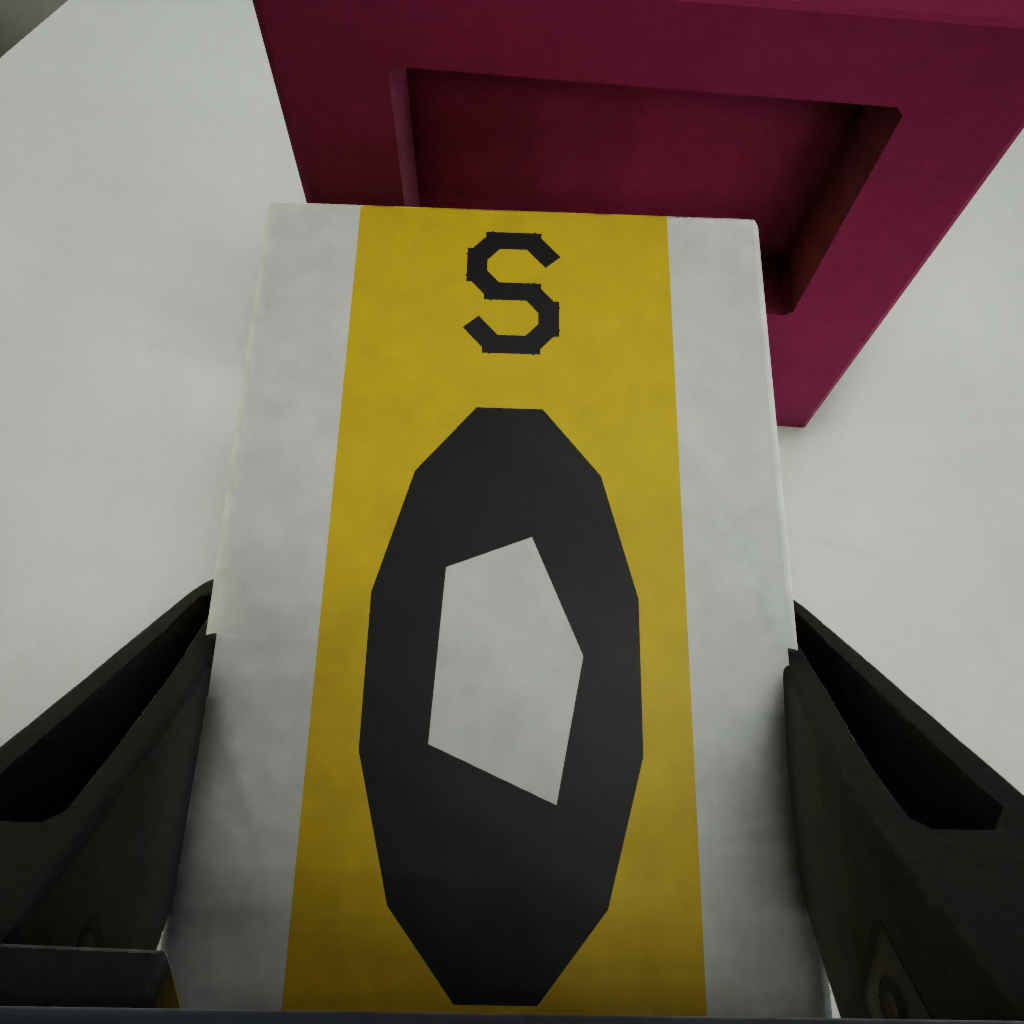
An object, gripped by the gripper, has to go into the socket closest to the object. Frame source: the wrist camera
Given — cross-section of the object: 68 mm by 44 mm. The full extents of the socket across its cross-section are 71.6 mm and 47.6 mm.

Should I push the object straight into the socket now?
Not yet. Swing the object's rear end 3.2° to the left and 3.1° nearer to the camera, pivoting on its leading end. Shift the object 17.1 mm to the right and 4.4 mm nearer to the camera. Then slide it straight in.

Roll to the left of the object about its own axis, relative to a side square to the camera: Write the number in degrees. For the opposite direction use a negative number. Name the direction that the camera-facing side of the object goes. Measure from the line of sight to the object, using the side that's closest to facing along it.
-0.7

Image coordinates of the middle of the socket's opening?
(621, 210)

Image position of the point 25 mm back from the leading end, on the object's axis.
(506, 437)

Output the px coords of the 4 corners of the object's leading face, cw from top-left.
(266, 195), (759, 213), (688, 370), (324, 358)

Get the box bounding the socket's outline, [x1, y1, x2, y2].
[387, 65, 906, 315]

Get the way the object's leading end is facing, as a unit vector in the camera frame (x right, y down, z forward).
[0.02, -0.94, 0.34]

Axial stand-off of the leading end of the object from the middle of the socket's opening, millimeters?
15.0 mm

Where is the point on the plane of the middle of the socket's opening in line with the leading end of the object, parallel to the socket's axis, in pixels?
(517, 224)

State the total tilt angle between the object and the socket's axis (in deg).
4.4
